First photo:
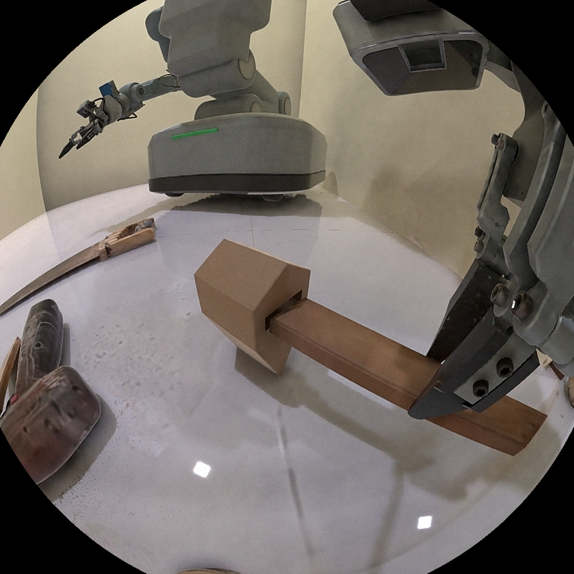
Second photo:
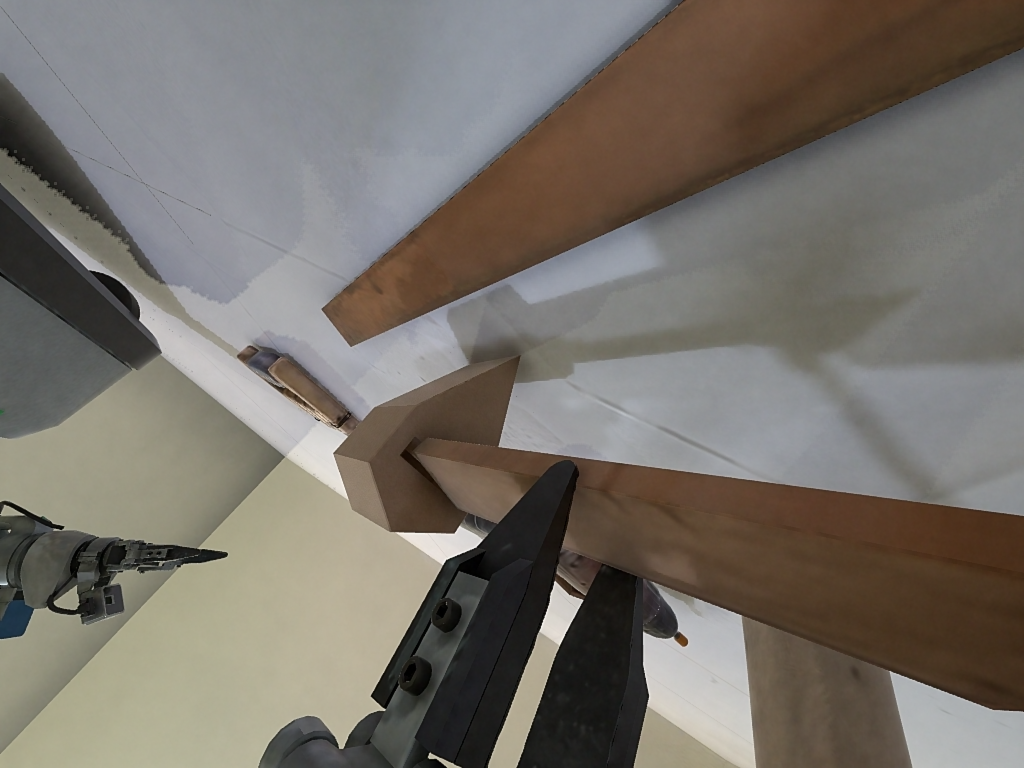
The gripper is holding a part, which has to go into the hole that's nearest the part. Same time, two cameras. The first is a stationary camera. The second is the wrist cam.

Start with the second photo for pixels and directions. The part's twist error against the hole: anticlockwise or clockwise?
The twist error is clockwise.
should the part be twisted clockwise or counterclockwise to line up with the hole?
counterclockwise
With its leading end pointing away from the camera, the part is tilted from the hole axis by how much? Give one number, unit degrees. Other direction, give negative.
-1.2
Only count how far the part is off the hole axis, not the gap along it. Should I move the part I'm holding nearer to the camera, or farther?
I should move it nearer.
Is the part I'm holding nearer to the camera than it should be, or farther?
It's farther than it should be.
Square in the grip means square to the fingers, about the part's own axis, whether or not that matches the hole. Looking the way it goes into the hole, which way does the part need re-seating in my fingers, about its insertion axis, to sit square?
Counterclockwise
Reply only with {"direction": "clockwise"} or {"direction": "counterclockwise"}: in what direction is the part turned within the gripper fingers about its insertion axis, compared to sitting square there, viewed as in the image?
{"direction": "clockwise"}
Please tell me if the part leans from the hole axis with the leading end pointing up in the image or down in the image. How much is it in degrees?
Up, 0.7°
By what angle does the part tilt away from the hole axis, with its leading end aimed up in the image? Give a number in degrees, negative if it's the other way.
0.7
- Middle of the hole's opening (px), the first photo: [285, 308]
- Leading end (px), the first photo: [287, 312]
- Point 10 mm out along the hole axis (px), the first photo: [299, 316]
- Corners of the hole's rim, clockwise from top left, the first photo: [265, 317], [302, 288], [300, 301], [265, 331]
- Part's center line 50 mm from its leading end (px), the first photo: [366, 355]
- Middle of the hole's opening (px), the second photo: [435, 470]
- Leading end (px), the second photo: [441, 473]
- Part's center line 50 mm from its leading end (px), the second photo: [515, 492]
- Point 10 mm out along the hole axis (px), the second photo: [447, 473]
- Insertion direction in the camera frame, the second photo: [-0.61, 0.06, 0.79]
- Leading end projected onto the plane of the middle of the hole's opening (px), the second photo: [438, 472]
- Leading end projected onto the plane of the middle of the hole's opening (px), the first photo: [283, 310]
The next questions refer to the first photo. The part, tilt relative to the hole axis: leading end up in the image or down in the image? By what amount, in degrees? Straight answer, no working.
Up, 0.9°
